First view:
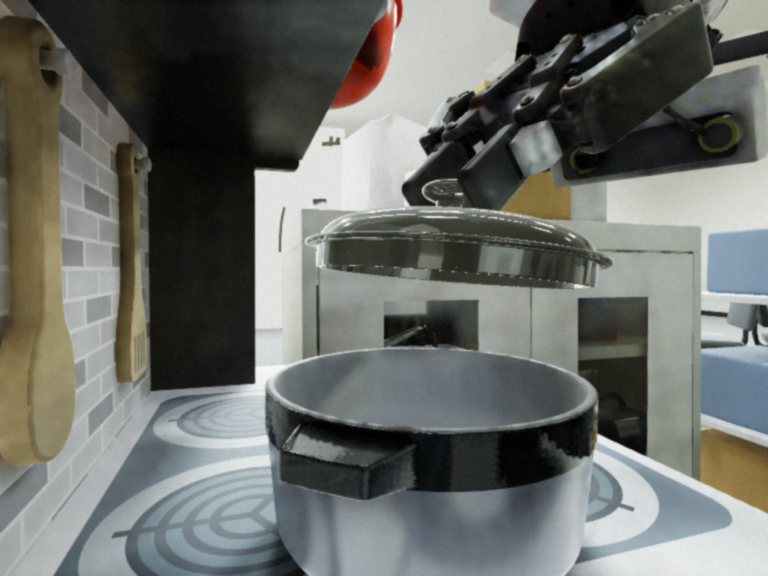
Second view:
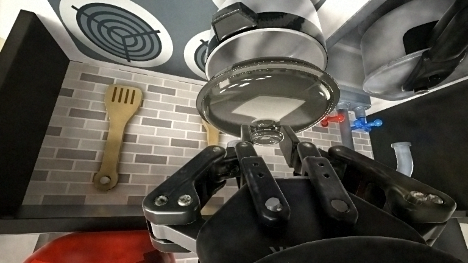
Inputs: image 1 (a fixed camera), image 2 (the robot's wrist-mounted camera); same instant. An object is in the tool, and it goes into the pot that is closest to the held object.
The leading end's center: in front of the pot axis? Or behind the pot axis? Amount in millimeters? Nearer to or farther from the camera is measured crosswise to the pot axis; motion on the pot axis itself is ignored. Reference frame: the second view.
16.0 mm in front

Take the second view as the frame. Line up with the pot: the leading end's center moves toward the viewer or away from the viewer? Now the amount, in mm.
16.0 mm away

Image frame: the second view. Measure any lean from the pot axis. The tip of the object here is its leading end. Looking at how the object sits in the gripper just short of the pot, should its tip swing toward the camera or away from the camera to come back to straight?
Its tip should swing 5° toward the camera.
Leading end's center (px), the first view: (449, 278)
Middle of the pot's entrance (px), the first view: (425, 374)
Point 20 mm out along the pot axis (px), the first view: (426, 325)
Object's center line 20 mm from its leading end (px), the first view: (453, 231)
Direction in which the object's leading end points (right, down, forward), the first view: [-0.09, 1.00, 0.00]
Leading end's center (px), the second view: (263, 101)
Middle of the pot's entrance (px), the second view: (263, 75)
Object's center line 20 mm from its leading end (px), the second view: (264, 120)
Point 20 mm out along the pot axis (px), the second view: (263, 92)
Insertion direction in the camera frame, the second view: [0.02, -0.95, 0.30]
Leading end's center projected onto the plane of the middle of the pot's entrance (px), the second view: (262, 66)
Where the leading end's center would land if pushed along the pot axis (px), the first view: (448, 368)

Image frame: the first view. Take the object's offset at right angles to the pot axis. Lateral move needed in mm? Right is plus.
-9.4 mm

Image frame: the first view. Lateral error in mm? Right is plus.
9.4 mm

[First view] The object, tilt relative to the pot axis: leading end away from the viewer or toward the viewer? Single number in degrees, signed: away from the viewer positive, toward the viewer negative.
-3

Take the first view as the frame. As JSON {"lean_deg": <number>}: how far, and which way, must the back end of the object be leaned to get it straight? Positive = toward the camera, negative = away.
{"lean_deg": 3}
